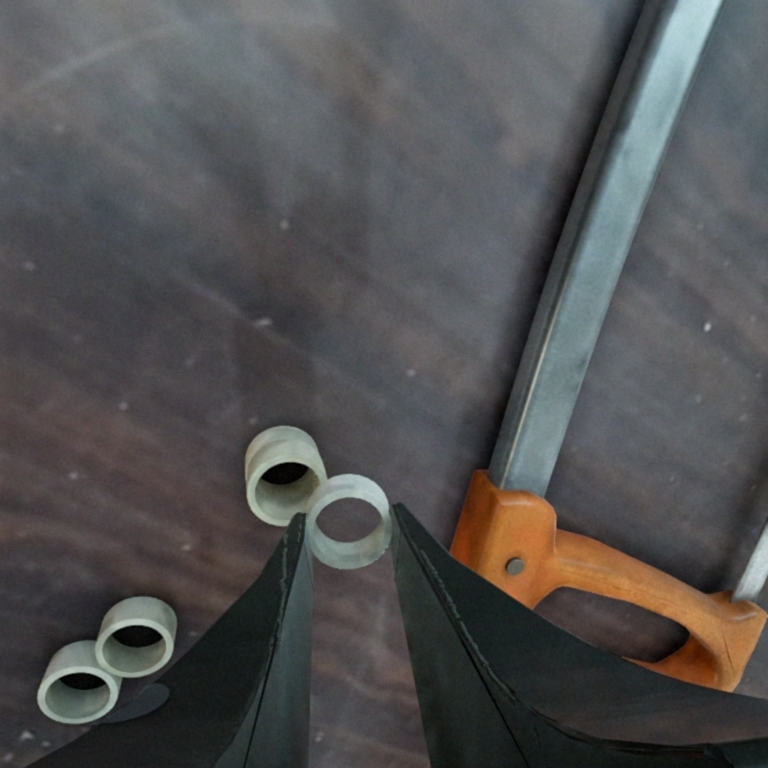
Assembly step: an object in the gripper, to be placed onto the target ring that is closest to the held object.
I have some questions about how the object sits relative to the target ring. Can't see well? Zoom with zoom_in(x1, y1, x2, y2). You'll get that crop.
zoom_in(140, 350, 460, 670)
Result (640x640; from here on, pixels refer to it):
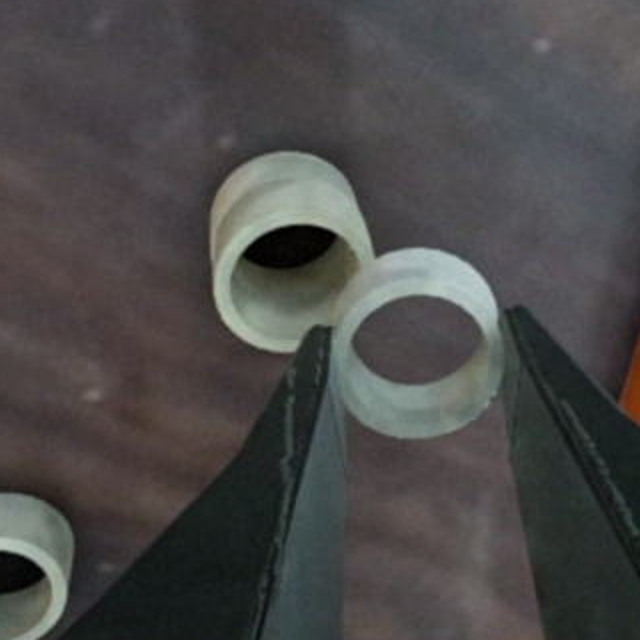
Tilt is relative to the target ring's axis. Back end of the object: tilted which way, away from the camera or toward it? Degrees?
Toward the camera, 7°
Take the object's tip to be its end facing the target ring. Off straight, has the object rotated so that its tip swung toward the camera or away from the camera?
Away from the camera
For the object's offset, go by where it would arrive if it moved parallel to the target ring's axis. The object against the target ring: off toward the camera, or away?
away
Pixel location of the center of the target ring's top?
(296, 282)
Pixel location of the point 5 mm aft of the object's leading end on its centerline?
(417, 343)
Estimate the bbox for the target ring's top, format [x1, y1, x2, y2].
[213, 209, 376, 353]
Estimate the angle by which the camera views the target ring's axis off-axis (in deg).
30°
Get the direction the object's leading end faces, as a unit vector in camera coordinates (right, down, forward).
[-0.10, -0.23, 0.97]
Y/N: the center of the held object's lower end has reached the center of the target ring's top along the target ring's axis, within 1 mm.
no
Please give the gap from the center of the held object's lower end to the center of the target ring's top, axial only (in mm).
7 mm
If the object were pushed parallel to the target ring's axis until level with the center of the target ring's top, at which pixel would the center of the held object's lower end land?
(406, 296)
